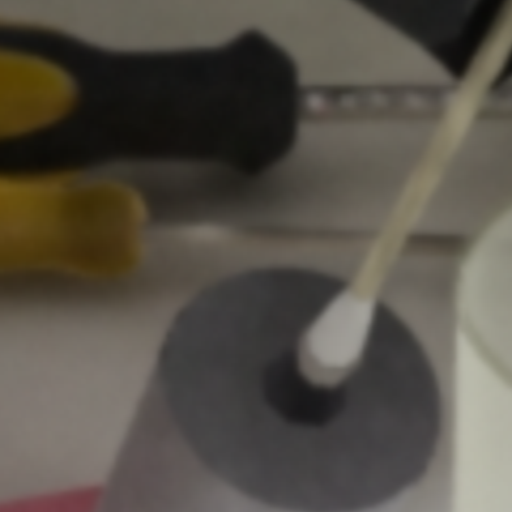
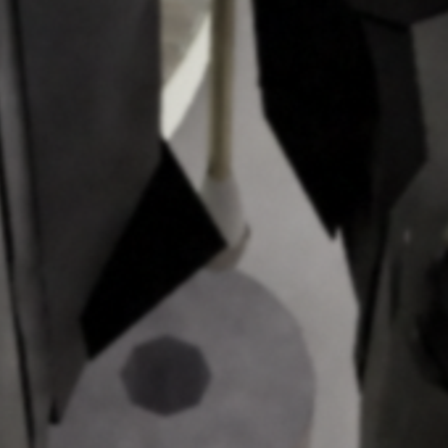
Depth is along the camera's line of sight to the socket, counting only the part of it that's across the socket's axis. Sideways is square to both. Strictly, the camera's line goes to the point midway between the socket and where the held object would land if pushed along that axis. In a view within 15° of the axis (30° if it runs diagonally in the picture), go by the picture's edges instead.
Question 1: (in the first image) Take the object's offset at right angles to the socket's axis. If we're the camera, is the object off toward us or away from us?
toward us
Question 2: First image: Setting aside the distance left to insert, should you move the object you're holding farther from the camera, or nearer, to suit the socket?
Farther
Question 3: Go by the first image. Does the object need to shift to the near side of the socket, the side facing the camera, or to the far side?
far
